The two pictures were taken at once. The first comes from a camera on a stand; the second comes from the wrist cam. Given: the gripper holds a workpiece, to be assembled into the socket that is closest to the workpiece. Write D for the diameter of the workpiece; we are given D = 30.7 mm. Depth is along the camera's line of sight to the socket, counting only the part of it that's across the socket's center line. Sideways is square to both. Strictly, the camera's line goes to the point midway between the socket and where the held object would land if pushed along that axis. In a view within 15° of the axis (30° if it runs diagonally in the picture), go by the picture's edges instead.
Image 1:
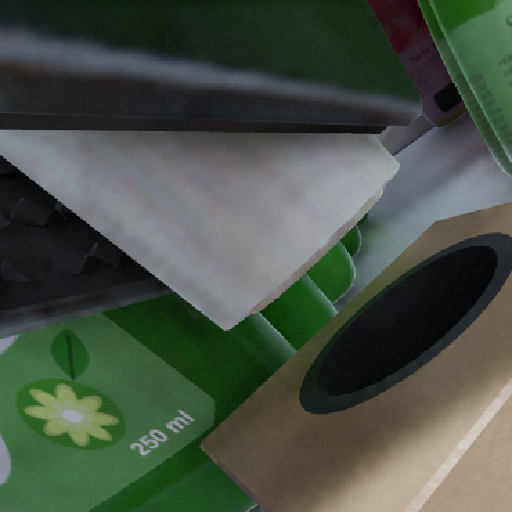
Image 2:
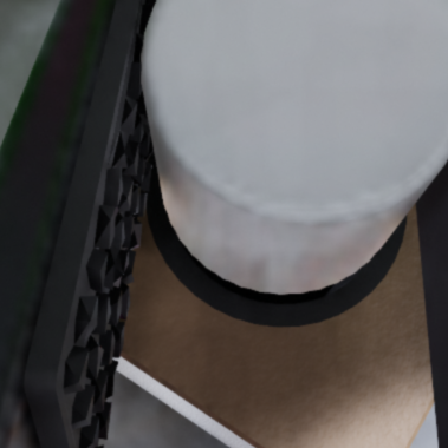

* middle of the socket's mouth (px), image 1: (405, 314)
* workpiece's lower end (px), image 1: (319, 250)
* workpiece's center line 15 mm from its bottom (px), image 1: (215, 152)
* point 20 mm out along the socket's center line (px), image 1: (302, 194)
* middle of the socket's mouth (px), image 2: (280, 193)
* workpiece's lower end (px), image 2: (282, 176)
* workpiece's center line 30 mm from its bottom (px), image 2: (306, 76)
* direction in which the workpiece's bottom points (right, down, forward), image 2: [-0.08, 0.28, 0.96]
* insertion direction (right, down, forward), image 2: [-0.20, 0.27, 0.94]
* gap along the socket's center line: 13.7 mm
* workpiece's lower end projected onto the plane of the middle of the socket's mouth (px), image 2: (264, 205)
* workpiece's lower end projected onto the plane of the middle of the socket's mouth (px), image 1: (389, 327)

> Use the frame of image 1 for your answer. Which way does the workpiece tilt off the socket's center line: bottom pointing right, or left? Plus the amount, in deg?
right, 5 degrees

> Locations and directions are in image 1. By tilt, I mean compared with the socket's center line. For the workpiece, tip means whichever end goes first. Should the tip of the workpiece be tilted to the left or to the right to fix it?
The tip should be tilted to the left.

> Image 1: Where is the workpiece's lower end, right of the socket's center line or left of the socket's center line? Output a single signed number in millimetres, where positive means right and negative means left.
-3.1

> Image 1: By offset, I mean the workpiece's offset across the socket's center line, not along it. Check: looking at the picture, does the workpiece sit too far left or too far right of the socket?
Too far left

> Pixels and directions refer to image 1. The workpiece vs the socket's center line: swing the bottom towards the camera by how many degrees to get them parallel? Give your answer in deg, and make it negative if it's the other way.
-5

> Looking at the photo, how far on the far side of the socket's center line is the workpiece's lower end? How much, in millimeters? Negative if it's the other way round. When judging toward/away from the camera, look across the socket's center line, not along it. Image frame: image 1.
-0.1
